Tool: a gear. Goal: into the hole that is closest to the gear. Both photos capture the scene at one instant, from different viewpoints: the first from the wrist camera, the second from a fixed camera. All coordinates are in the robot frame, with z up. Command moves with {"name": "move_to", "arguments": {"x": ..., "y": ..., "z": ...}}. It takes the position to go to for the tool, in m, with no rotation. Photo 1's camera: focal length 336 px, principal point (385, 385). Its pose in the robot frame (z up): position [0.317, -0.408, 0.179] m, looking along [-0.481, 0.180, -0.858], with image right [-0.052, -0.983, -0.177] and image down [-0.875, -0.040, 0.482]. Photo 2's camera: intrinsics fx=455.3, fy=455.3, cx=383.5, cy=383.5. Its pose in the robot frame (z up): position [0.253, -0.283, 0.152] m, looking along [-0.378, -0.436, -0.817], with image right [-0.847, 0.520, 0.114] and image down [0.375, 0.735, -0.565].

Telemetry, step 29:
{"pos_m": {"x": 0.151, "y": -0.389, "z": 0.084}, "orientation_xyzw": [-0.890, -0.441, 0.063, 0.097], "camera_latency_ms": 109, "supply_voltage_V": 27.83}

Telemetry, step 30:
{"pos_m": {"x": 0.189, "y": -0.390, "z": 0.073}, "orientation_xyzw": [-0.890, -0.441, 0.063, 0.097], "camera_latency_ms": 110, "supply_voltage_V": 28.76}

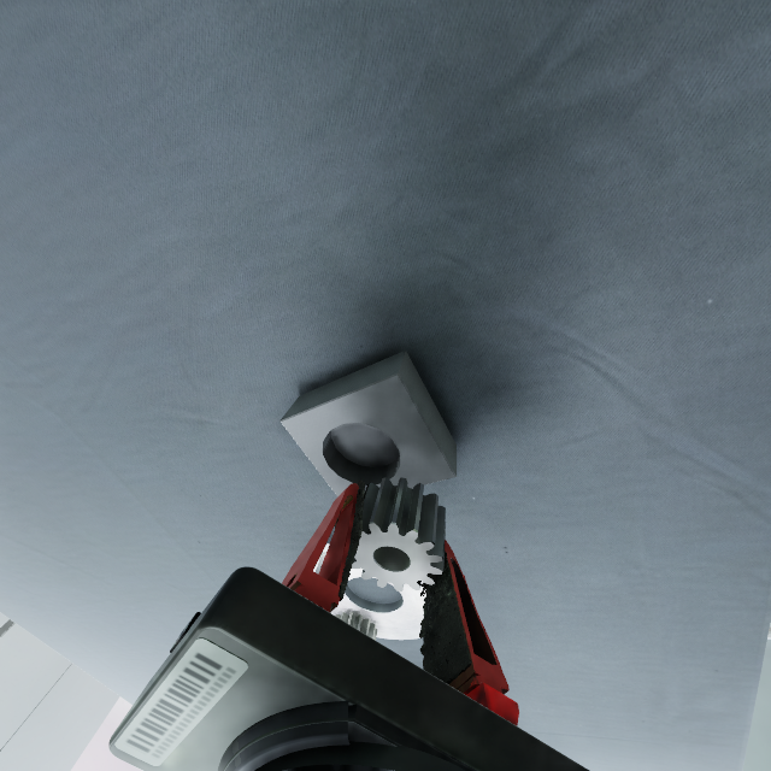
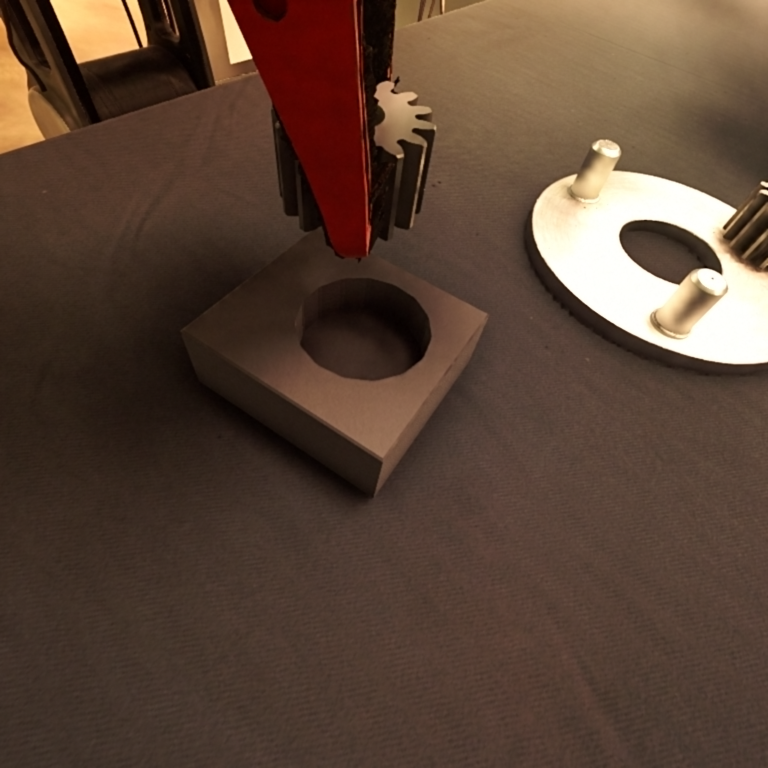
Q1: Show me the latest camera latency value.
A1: 110 ms
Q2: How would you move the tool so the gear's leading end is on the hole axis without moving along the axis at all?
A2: {"name": "move_to", "arguments": {"x": 0.197, "y": -0.364, "z": 0.073}}
